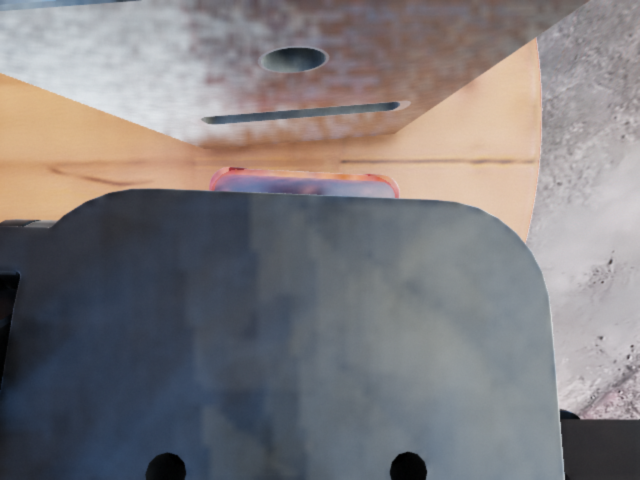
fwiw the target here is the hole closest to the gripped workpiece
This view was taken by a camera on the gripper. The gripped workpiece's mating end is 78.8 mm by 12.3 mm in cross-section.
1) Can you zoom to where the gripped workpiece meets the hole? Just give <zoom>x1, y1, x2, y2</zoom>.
<zoom>100, 0, 450, 350</zoom>
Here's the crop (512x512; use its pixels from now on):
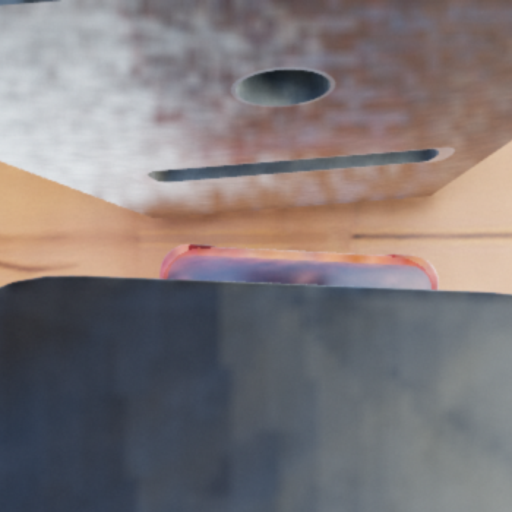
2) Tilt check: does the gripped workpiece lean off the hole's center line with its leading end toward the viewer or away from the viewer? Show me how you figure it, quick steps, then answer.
If it were straight, the gripped workpiece would be seen about 87° from end-on
It's seen about 85° from end-on
Its back end leans 87 - 85 = 2° toward the viewer, so its leading end points away from the viewer
Answer: away
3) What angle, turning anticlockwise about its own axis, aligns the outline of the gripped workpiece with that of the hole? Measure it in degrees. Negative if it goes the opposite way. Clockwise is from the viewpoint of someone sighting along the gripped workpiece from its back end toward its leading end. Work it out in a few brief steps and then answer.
Across its leading end, its midline runs from (176, 243) to (426, 256)
Matched to the hole, that would run from (178, 243) to (427, 256)
So it's rolled about 2° clockwise
Answer: +2
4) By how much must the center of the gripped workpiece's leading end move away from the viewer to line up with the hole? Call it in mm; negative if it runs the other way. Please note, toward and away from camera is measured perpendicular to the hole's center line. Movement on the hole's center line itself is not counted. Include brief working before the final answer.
Leading end at (303, 249), hole at (294, 166)
Gap along the axis ≈ 24.0 mm
Pushed straight in, it lands at (295, 162)
Its miss has a component of 4.0 px toward the viewer
Scale that way ≈ 0.79 px/mm
Offset = 4.0 / 0.79 = 5.1 mm
Answer: +5.1
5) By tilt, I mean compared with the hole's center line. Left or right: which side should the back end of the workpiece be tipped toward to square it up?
Right
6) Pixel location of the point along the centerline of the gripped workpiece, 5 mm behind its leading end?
(302, 267)
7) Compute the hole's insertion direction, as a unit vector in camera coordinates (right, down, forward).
[-0.08, -0.99, -0.15]
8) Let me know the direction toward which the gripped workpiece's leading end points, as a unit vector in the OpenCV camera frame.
[0.05, -0.99, -0.11]
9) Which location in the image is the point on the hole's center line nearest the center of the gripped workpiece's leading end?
(302, 251)
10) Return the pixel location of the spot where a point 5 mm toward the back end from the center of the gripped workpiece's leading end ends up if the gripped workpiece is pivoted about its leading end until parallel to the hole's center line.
(304, 267)
